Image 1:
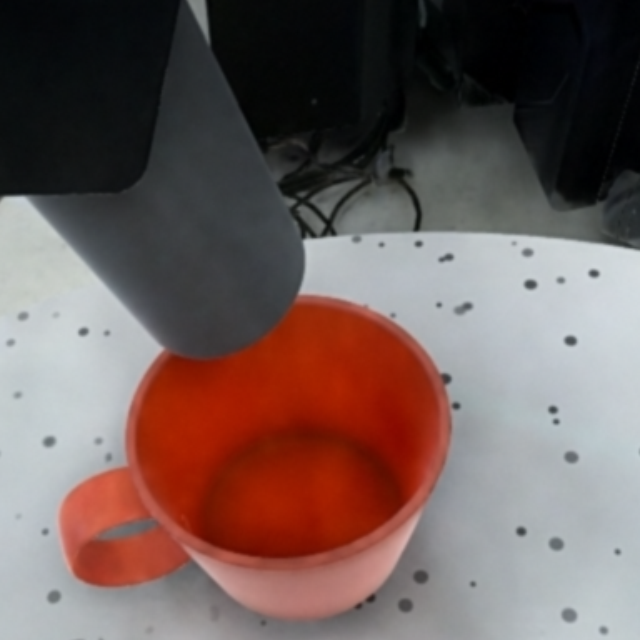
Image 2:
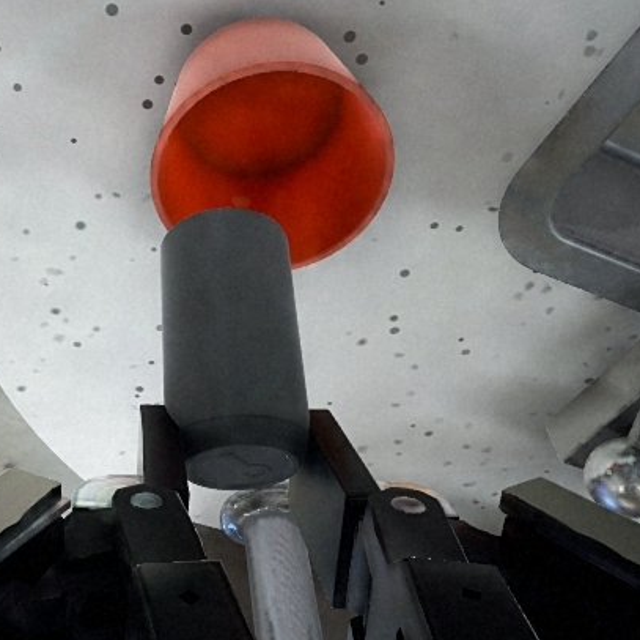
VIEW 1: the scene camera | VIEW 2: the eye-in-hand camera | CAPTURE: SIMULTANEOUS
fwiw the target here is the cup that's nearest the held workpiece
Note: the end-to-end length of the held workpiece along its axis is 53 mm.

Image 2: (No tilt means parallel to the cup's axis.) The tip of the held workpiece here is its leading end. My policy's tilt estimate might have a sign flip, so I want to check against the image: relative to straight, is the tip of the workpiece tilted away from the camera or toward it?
The tip is tilted toward the camera.
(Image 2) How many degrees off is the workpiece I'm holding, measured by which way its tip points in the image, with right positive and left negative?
2°
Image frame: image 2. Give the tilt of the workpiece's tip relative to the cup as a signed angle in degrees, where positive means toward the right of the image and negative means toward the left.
+2°
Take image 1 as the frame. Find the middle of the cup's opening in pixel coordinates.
[285, 419]
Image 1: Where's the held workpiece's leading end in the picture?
[224, 284]
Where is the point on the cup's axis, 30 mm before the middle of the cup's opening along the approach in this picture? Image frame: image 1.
[265, 297]
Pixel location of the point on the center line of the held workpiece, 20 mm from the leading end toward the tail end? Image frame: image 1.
[167, 199]
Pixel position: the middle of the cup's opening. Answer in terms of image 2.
[270, 179]
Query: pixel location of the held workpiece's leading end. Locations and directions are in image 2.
[222, 243]
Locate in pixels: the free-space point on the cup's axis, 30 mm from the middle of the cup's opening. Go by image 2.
[284, 256]
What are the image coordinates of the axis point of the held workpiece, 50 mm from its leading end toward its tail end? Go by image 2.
[238, 453]
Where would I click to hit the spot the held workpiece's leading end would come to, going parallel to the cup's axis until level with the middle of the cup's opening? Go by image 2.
[217, 186]
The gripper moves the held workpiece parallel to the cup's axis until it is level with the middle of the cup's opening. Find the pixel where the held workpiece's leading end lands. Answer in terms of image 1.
[244, 374]
